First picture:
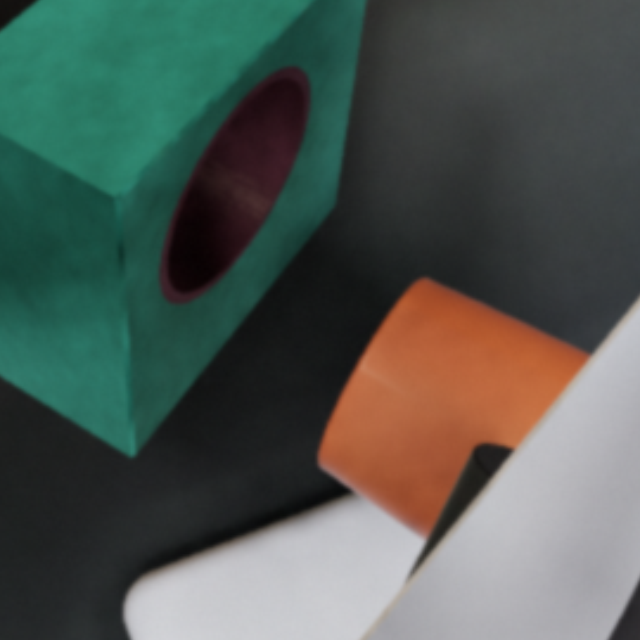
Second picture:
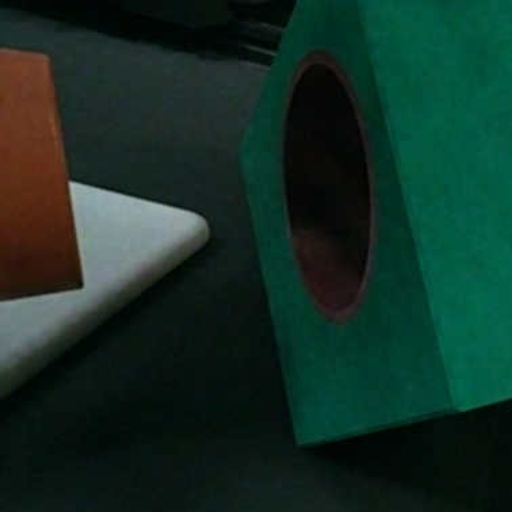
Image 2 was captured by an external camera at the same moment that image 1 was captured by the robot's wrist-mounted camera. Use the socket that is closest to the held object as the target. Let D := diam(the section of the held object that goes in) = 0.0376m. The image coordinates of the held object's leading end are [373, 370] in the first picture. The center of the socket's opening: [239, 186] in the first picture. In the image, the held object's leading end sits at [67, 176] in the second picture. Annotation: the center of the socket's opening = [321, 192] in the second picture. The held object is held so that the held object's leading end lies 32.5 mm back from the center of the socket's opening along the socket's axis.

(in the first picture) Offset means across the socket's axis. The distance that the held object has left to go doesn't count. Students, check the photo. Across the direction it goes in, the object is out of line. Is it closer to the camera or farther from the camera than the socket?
Farther
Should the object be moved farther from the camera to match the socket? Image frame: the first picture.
No
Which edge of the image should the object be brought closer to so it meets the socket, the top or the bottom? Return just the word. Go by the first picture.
top
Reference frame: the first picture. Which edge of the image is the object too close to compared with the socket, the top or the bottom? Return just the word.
bottom
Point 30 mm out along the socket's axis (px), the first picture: [399, 272]
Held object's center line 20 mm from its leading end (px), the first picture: [483, 434]
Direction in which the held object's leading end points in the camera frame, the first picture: [-0.86, -0.45, 0.24]
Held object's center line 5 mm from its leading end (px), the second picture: [25, 176]
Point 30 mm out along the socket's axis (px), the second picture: [96, 196]
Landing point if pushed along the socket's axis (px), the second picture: [288, 175]
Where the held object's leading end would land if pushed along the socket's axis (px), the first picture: [205, 275]
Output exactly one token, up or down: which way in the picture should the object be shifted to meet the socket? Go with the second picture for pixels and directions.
down
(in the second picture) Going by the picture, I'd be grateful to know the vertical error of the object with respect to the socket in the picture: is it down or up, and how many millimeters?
Up, 3 mm
